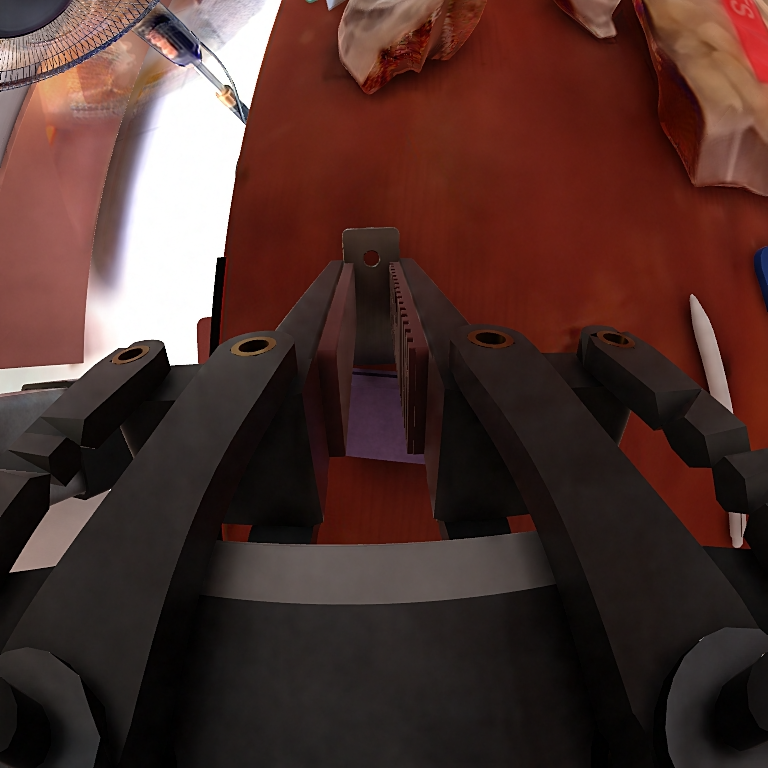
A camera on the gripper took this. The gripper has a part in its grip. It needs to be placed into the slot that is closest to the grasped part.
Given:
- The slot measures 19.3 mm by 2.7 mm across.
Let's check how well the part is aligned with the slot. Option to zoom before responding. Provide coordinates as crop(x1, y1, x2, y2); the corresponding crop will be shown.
crop(220, 140, 480, 400)
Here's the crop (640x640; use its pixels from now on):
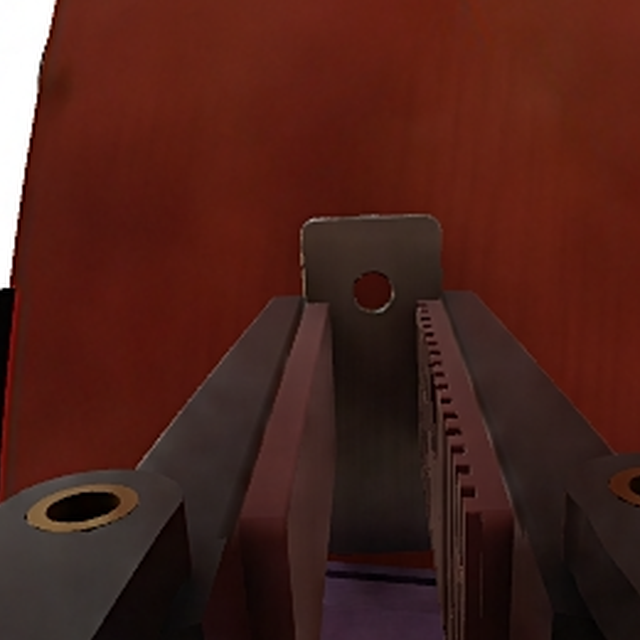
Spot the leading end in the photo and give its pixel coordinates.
(382, 552)
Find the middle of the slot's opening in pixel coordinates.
(386, 578)
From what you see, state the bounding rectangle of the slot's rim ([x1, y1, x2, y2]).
[317, 569, 455, 587]
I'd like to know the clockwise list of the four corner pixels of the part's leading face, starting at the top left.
(322, 553), (442, 547), (442, 551), (322, 557)
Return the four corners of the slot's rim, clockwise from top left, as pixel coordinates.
(321, 569), (455, 580), (453, 587), (317, 576)
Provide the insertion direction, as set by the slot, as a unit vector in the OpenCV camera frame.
[-0.02, 0.91, 0.42]
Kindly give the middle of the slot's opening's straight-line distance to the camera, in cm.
13.4 cm
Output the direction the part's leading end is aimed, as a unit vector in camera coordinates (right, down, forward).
[0.03, 0.87, 0.49]
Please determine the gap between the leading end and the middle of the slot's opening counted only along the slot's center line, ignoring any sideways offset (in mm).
1.9
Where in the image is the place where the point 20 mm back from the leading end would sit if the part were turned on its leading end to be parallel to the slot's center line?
(385, 417)
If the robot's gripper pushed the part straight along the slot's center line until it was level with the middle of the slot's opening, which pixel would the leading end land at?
(382, 564)
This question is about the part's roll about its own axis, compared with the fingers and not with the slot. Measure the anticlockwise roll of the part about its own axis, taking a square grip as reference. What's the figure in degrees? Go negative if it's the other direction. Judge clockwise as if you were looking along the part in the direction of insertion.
2
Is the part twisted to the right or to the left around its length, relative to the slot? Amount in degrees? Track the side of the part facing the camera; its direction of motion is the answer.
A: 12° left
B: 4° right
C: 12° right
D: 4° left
C
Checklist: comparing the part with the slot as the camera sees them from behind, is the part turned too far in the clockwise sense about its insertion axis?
No
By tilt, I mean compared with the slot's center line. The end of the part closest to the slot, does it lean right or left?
It leans right.
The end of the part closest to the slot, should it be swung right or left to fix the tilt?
It should be swung left.
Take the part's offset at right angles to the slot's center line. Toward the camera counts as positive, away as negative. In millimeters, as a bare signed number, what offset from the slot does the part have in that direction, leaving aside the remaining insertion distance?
-5.1
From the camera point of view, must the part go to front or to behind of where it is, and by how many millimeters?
To front, 5.1 mm
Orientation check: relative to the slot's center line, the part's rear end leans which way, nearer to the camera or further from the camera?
nearer
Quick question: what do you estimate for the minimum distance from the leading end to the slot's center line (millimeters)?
5.1
